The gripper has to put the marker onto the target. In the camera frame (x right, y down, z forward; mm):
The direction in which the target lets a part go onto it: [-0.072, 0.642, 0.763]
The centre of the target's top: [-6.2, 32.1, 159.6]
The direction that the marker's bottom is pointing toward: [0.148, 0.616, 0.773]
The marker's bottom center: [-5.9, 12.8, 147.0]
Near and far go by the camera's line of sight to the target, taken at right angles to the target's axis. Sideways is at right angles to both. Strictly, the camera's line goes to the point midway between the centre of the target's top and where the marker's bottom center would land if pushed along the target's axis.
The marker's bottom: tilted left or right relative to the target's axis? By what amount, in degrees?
13 deg right
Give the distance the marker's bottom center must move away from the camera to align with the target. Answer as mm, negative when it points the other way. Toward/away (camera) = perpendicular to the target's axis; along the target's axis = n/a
-6.6
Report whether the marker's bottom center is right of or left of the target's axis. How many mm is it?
1.6 mm left
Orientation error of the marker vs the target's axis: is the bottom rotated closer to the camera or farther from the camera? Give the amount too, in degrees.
2 deg farther
